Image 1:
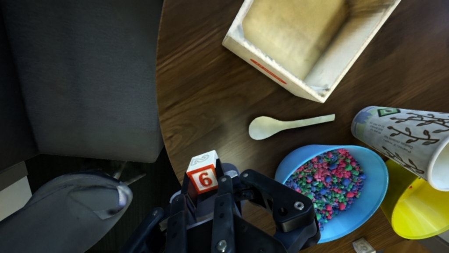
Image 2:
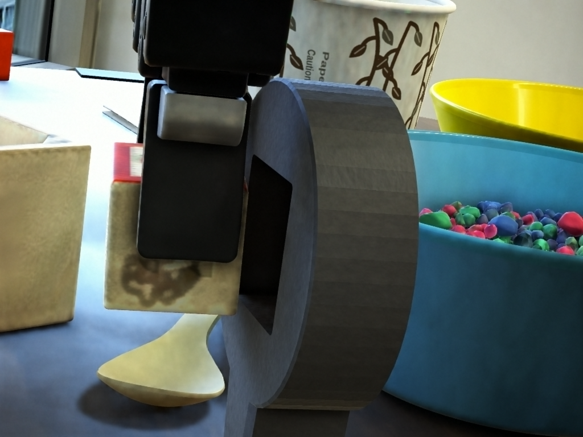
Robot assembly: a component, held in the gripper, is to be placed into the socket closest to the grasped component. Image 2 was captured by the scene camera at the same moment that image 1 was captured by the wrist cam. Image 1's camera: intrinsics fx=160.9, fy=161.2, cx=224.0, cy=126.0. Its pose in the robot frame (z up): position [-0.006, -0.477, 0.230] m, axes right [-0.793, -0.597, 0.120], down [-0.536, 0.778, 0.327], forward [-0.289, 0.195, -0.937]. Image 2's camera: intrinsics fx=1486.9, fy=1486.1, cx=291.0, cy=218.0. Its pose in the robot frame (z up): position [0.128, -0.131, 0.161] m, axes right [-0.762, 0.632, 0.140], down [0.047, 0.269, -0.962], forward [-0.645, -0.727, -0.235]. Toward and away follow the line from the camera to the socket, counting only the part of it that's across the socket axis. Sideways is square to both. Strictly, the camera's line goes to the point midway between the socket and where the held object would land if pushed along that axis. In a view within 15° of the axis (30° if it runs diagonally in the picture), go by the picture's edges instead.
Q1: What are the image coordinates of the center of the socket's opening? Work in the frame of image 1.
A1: (209, 185)

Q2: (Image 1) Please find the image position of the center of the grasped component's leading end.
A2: (211, 181)

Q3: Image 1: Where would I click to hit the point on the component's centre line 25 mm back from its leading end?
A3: (203, 163)

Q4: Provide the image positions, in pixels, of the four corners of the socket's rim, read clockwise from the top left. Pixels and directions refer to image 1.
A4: (197, 183), (220, 170), (224, 189), (196, 204)

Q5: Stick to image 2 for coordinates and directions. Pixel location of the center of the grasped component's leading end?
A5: (238, 230)

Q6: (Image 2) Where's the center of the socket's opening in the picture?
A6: (261, 241)

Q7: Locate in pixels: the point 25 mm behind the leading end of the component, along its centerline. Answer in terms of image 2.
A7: (127, 224)

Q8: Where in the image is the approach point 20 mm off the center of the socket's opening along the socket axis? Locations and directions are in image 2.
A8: (175, 236)

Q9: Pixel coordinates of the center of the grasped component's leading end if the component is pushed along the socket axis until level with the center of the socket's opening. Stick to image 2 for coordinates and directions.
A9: (256, 232)

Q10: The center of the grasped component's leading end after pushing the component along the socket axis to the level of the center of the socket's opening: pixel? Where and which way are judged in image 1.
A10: (213, 184)

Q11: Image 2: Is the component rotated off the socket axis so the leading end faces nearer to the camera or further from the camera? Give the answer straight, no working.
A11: Nearer

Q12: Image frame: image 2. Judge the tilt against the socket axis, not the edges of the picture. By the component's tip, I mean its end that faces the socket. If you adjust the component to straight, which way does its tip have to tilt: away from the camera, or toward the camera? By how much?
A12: Away from the camera, 10 degrees

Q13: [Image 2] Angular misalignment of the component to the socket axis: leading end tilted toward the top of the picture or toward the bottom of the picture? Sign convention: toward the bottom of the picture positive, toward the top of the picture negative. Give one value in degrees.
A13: 0

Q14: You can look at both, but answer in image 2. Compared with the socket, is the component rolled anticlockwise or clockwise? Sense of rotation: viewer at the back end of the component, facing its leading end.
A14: Clockwise

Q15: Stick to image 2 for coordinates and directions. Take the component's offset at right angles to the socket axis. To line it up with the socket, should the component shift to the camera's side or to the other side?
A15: the camera's side

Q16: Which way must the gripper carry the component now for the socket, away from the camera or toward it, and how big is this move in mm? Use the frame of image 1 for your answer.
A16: Away from the camera, 3 mm.

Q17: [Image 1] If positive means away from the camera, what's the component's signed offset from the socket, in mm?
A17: -3 mm
